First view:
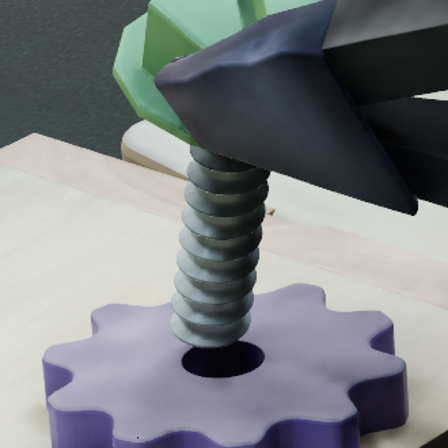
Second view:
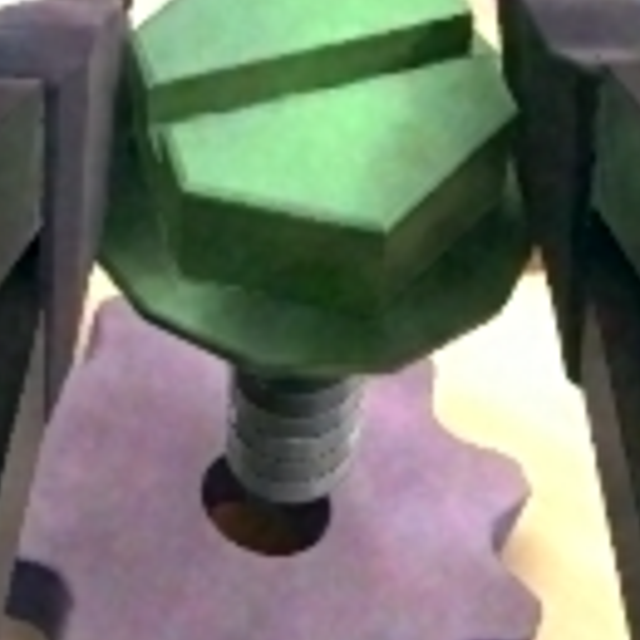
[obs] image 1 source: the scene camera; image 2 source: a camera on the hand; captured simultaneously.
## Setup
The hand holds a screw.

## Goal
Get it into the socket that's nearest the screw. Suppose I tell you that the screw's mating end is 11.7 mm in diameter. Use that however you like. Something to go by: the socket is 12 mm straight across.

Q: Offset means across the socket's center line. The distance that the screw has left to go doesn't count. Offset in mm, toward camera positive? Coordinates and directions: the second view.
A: -2.5 mm
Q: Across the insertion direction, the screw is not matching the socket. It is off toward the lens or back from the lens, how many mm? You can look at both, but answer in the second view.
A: Back from the lens, 2.5 mm.
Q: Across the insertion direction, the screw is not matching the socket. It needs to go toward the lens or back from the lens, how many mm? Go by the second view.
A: Toward the lens, 2.5 mm.
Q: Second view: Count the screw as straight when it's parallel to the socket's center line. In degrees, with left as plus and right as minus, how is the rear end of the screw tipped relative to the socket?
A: +7.8°
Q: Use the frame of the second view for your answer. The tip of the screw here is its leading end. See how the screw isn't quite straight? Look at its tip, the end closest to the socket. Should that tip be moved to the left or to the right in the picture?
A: Left
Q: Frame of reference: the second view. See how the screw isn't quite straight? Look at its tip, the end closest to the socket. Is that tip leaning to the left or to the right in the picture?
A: Right
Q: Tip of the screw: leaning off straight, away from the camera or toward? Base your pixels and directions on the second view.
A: Away
